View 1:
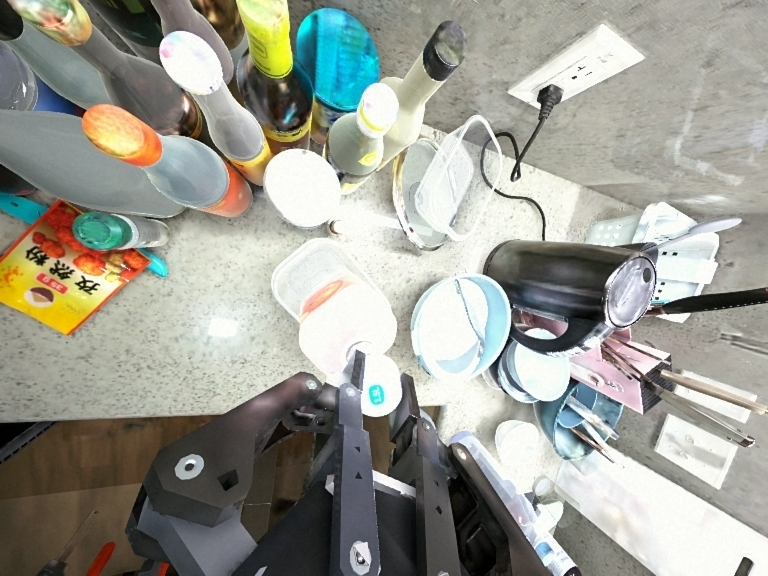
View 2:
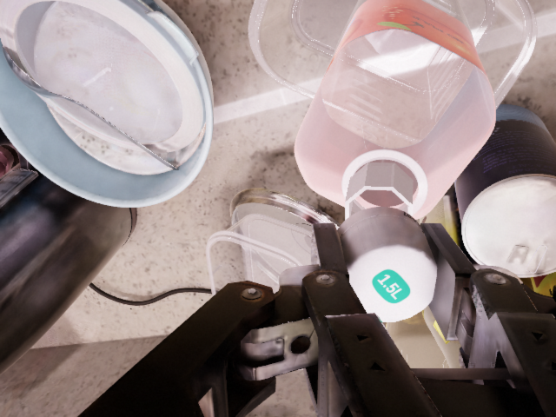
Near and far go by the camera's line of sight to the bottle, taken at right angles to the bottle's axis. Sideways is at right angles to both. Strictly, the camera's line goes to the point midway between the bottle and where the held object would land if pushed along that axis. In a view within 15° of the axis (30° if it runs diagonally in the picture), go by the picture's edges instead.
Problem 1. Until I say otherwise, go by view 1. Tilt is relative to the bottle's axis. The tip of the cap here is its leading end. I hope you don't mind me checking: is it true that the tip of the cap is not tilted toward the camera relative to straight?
Yes
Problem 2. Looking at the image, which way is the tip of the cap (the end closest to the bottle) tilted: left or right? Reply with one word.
right
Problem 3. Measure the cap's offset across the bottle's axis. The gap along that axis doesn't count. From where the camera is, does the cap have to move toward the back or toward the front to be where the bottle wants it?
back
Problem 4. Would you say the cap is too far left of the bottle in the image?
No
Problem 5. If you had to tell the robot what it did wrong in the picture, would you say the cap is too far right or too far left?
I'd say it's too far right.
